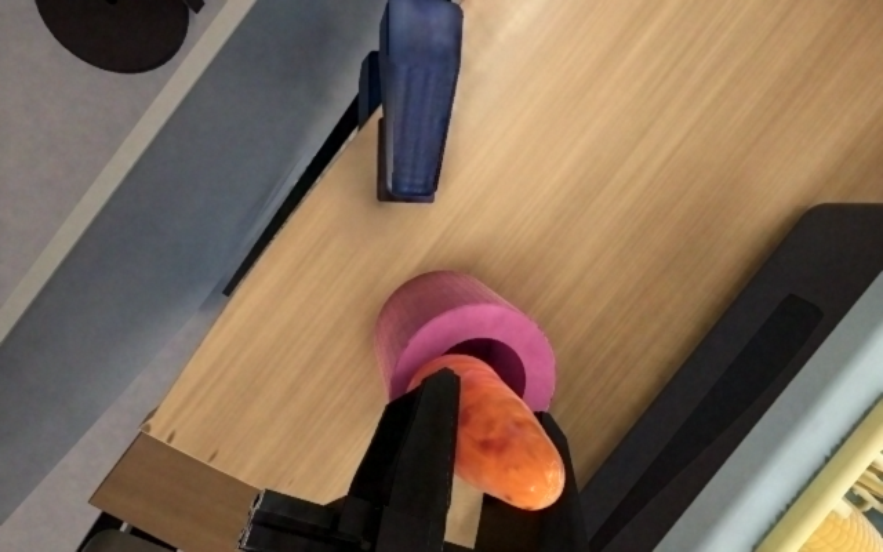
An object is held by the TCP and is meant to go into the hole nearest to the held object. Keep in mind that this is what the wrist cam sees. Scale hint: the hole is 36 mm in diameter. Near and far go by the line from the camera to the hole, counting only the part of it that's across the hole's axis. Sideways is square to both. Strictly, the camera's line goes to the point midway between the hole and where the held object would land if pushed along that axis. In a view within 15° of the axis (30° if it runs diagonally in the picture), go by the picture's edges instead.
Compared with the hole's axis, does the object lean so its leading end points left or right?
Left
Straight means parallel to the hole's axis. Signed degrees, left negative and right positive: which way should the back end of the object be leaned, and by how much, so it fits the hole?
-10°
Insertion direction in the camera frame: [-0.24, -0.22, 0.95]
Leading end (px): (448, 400)
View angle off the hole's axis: 32°
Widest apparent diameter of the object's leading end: 98 px
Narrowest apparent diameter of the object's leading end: 85 px
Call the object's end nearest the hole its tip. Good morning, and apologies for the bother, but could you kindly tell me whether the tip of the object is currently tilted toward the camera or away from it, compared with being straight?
Away
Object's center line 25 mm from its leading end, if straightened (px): (471, 444)
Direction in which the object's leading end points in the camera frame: [-0.35, -0.06, 0.94]
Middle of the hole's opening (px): (476, 387)
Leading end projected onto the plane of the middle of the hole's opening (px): (446, 396)
